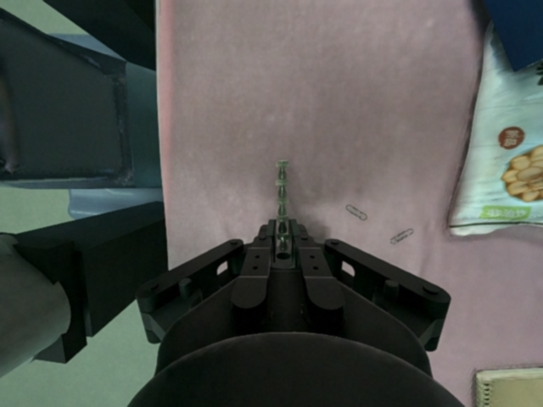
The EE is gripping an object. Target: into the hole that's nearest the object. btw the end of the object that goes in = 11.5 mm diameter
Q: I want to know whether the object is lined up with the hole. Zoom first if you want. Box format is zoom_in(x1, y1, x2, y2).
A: zoom_in(250, 200, 350, 300)
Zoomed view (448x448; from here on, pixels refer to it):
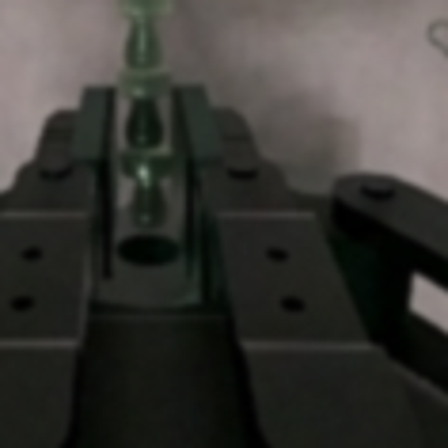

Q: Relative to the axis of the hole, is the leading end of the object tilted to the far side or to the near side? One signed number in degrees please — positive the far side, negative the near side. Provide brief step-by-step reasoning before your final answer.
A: If it were straight, the object would be seen about 65° from end-on
It's seen about 71° from end-on
Its tail end leans 71 - 65 = 6° to the far side, so its leading end points to the near side
So: -6

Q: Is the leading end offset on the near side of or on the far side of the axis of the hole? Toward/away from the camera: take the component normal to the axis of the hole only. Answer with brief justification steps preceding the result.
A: Leading end at (148, 226), hole at (148, 249)
Gap along the axis ≈ 3.1 mm
Pushed straight in, it lands at (148, 240)
Its miss has a component of 8.8 px to the far side
Scale that way ≈ 2.31 px/mm
Offset = 8.8 / 2.31 = 3.8 mm
So: far side

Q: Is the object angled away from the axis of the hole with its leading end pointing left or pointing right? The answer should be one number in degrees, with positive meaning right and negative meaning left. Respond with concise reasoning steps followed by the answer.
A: Leading end at (148, 226)
30 mm back along its center line: (146, 81)
If it were straight, that would be at (147, 85)
The difference has a component of 0.7 px left
At about 5.0 px/mm, that's 0.7 / 5.0 = 0.1 mm
Its tail end leans asin(0.1 / 30) = 0° that way
So: 0

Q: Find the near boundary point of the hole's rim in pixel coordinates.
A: (148, 266)

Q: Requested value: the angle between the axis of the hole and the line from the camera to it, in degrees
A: 63

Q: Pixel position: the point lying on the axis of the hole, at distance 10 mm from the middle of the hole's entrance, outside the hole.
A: (148, 202)

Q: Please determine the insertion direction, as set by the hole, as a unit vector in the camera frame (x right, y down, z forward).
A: [0.02, 0.98, 0.18]
